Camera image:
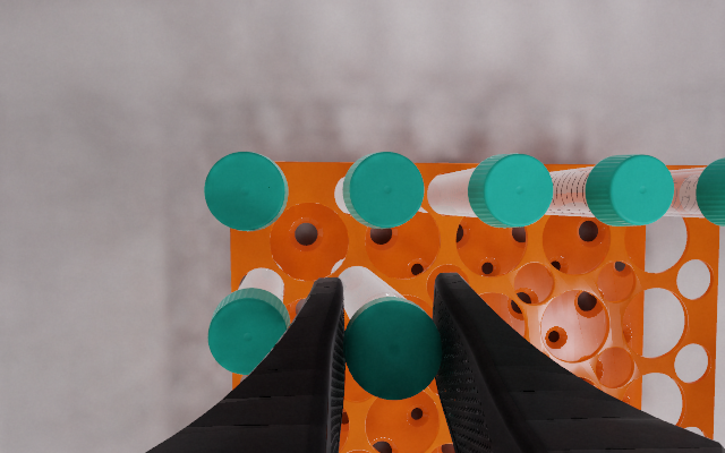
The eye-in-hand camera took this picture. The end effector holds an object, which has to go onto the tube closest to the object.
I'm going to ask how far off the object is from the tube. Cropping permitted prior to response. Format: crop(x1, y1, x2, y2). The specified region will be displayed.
crop(280, 220, 470, 410)
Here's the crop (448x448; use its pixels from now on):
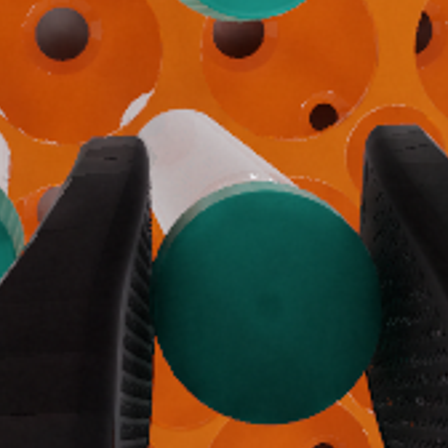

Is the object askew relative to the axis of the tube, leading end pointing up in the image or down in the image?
down

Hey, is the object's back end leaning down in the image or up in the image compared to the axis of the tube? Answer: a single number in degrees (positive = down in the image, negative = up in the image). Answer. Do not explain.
-10.7

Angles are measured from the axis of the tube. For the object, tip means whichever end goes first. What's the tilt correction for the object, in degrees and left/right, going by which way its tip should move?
7.7° left

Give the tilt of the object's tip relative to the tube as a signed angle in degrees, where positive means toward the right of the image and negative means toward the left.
+7.7°
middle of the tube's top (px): (251, 243)
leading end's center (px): (261, 294)
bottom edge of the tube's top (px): (251, 317)
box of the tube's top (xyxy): [178, 172, 322, 316]
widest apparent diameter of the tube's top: 148 px
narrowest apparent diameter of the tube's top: 142 px
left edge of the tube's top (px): (178, 246)
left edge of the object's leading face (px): (148, 297)
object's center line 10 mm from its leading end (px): (267, 305)
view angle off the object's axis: 6.1°
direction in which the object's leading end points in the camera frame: [0.00, 0.14, 0.99]
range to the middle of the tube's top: 13.5 cm

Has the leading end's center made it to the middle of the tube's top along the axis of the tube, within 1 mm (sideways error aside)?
no
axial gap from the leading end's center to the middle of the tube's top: 20.2 mm
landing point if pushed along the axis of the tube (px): (226, 244)
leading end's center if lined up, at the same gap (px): (290, 294)
